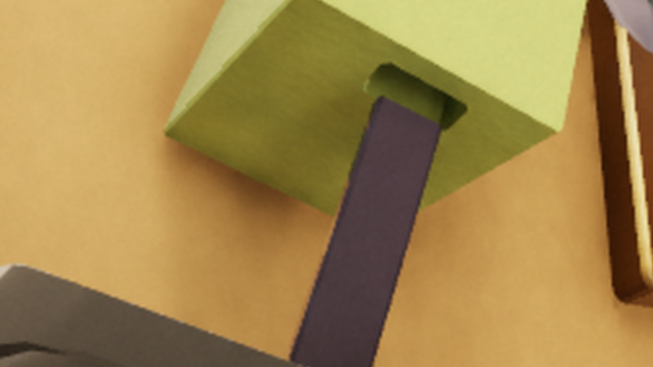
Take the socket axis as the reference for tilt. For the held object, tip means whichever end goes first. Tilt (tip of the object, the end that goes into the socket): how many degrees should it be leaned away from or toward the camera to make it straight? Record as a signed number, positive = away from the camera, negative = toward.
3°
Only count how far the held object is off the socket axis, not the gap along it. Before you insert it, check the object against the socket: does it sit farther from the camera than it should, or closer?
Closer
